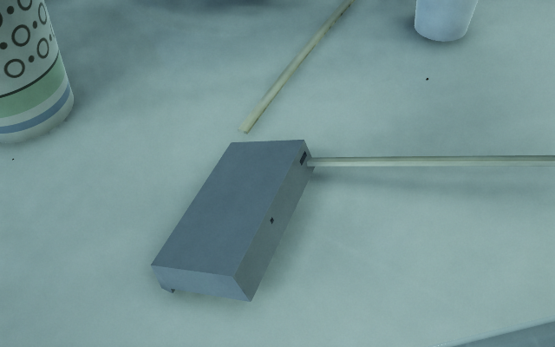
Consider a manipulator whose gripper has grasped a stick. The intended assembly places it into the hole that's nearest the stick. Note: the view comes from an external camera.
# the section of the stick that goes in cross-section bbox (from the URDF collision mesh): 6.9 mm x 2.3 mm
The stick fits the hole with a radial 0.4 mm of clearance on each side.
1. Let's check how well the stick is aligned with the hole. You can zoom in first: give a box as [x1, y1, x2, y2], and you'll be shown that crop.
[260, 110, 360, 210]
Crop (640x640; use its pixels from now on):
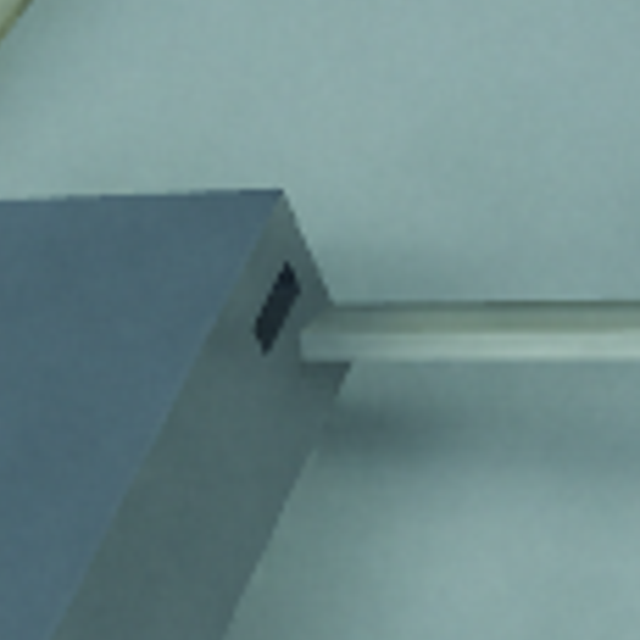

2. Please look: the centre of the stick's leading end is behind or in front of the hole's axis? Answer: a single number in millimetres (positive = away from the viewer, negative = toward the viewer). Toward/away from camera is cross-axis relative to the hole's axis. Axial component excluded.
3.4

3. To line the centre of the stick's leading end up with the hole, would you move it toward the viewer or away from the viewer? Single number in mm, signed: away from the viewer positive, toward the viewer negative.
-3.4

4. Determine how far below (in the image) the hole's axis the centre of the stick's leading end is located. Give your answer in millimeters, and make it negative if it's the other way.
1.8

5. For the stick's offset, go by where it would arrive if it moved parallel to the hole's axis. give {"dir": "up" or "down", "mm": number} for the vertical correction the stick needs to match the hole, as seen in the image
{"dir": "up", "mm": 1.8}

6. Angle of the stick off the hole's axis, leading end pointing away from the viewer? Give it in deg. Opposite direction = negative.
0.4

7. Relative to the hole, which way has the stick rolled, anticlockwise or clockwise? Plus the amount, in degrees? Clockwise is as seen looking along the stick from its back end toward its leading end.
Unclear from this view: probably between 39.0° clockwise and 10.0° clockwise. A closer look or another angle would help.

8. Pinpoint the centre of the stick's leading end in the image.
(318, 331)

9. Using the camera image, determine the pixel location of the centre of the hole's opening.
(276, 307)

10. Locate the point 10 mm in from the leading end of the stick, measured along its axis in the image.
(436, 331)

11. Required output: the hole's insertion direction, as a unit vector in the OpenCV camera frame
[-0.85, 0.00, 0.52]

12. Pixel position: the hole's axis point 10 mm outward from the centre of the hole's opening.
(395, 305)

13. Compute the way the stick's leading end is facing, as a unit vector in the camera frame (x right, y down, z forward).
[-0.85, -0.01, 0.53]
